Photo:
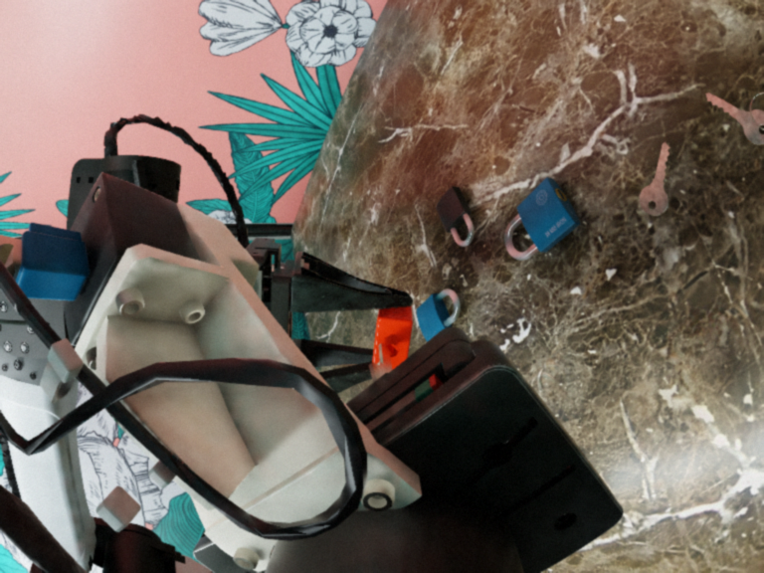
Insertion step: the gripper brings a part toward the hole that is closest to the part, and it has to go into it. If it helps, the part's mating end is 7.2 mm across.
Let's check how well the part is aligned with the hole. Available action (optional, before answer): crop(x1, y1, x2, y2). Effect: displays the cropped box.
crop(340, 300, 440, 400)
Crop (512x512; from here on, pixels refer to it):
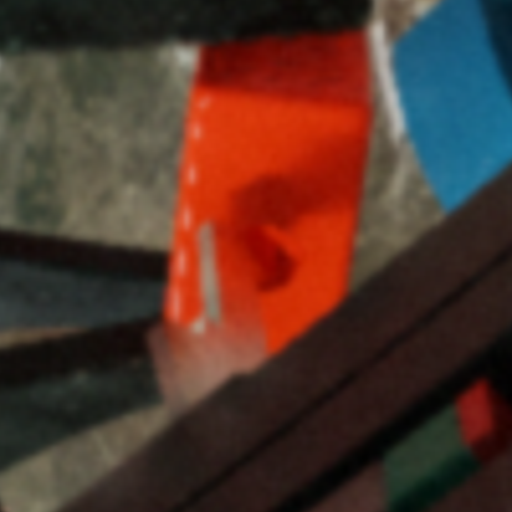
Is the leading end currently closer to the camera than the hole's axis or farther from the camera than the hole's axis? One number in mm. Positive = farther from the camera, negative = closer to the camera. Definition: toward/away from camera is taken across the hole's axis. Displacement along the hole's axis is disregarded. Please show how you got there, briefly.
Leading end at (224, 235), hole at (262, 258)
Gap along the axis ≈ 2.3 mm
Pushed straight in, it lands at (225, 227)
Its miss has a component of 28.1 px closer to the camera
Scale that way ≈ 8.13 px/mm
Offset = 28.1 / 8.13 = 3.5 mm
Answer: -3.5
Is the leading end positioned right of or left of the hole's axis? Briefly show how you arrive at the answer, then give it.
Leading end at (224, 235), hole at (262, 258)
Gap along the axis ≈ 2.3 mm
Pushed straight in, it lands at (225, 227)
Its miss has a component of 39.7 px left
Scale that way ≈ 9.03 px/mm
Offset = 39.7 / 9.03 = 4.4 mm
Answer: left
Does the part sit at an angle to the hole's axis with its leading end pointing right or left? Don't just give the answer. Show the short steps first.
Leading end at (224, 235)
30 mm back along its center line: (239, 364)
If it were straight, that would be at (208, 369)
The difference has a component of 30.0 px right
At about 10.63 px/mm, that's 30.0 / 10.63 = 2.8 mm
Its tail end leans asin(2.8 / 30) = 5° that way, so its leading end points left
Answer: left
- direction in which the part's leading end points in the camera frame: [-0.04, -0.25, 0.97]
